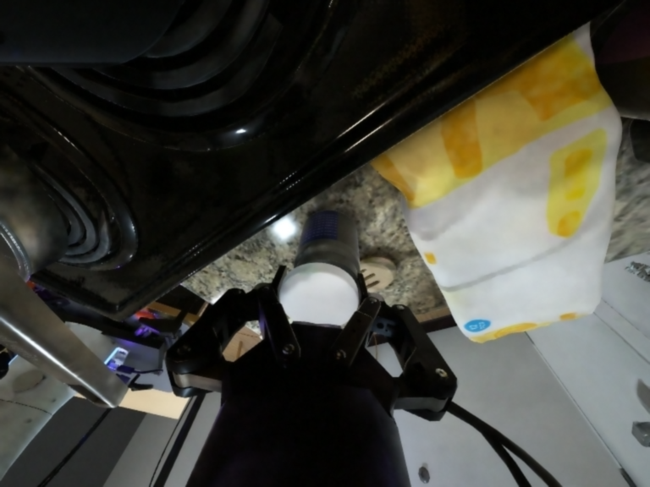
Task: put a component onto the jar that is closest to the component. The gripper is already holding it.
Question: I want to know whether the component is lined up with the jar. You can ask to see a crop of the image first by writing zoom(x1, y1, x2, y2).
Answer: zoom(230, 210, 370, 350)
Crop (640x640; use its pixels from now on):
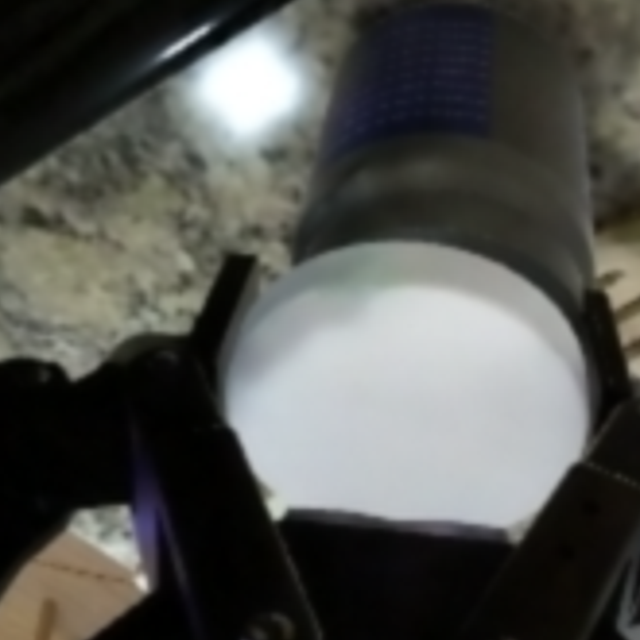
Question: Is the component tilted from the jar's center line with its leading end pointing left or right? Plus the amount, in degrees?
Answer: 0 degrees
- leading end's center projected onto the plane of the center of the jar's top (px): (415, 335)
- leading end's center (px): (409, 382)
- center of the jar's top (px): (436, 338)
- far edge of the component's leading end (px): (397, 498)
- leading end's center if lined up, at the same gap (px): (431, 384)
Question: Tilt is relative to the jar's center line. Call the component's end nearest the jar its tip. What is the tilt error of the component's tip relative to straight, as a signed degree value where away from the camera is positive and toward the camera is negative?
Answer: +7°
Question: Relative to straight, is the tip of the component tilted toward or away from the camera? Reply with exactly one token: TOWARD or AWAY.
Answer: AWAY
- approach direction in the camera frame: [0.08, -0.61, 0.79]
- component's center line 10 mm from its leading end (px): (404, 422)
